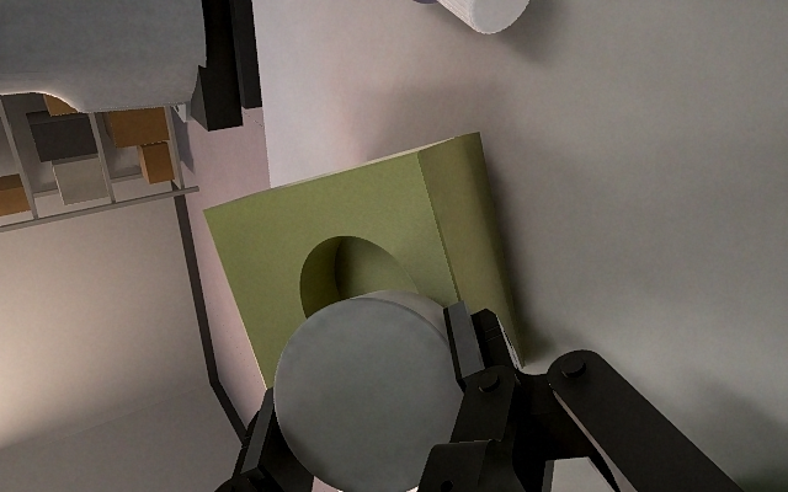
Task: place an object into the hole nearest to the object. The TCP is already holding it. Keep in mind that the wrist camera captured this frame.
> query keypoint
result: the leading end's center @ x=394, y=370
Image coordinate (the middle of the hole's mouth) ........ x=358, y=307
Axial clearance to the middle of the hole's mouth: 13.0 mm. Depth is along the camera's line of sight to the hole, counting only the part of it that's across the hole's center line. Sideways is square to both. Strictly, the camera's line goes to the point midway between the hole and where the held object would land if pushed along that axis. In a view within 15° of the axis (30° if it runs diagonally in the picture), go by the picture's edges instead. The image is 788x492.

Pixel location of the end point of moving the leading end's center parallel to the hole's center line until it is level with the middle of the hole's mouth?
x=413, y=352
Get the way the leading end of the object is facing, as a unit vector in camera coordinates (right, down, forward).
[0.21, 0.01, 0.98]
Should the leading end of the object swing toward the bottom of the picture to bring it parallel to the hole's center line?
no
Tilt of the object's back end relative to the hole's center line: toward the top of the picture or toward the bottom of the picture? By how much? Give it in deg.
up, 2°
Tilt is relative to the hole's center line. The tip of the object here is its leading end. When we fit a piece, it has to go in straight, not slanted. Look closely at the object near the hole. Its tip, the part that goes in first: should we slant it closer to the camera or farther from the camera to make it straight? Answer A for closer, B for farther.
A
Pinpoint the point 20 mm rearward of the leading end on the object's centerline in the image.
x=380, y=383
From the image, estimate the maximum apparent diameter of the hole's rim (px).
151 px
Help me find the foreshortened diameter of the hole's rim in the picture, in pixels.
111 px
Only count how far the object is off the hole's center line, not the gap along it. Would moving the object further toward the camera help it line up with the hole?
No
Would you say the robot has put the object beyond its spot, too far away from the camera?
No
